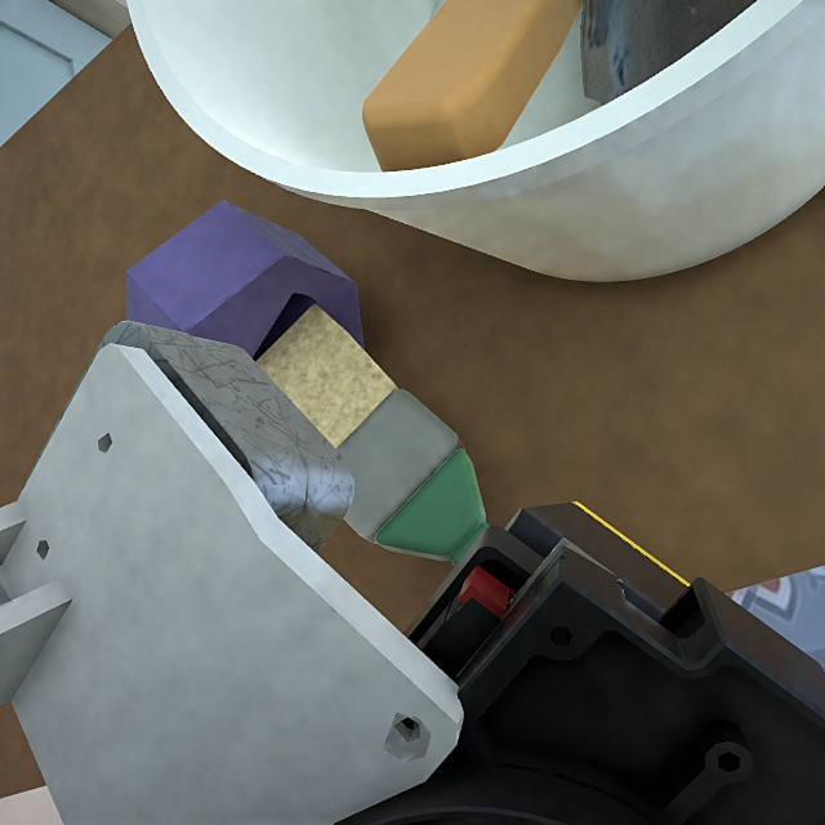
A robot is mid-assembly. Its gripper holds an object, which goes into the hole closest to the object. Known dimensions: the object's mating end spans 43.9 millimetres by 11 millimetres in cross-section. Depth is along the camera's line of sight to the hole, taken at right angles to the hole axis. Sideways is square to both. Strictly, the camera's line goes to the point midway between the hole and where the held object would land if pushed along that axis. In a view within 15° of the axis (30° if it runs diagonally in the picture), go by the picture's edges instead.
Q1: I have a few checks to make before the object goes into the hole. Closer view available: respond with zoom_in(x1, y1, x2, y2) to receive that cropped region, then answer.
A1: zoom_in(130, 220, 500, 590)
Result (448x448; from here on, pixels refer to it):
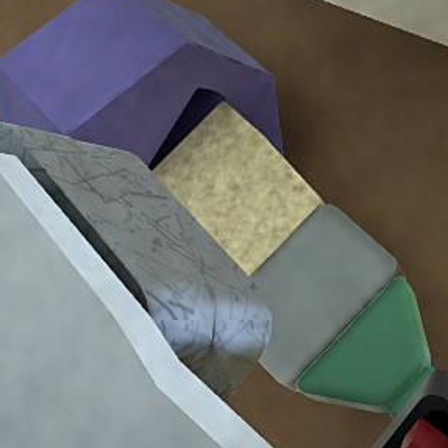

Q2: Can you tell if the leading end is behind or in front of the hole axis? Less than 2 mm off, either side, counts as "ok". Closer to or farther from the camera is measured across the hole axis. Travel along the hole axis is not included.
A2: ok

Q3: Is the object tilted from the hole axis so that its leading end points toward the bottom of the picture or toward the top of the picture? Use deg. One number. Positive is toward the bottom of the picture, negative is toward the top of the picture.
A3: 1

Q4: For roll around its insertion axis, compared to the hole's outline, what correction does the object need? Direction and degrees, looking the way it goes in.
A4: Counterclockwise 21°

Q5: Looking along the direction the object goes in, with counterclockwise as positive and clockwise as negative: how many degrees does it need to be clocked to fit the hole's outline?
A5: 21°
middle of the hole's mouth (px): x=170, y=159
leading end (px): x=170, y=160
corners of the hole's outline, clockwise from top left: x=198, y=85, x=228, y=96, x=144, y=228, x=112, y=223
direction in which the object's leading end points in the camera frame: [-0.67, -0.59, 0.45]
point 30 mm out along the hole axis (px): x=236, y=225

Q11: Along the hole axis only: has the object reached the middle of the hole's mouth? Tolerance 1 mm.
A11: yes
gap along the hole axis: 1 mm
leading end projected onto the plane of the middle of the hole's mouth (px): x=169, y=159
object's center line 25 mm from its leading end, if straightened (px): x=225, y=214
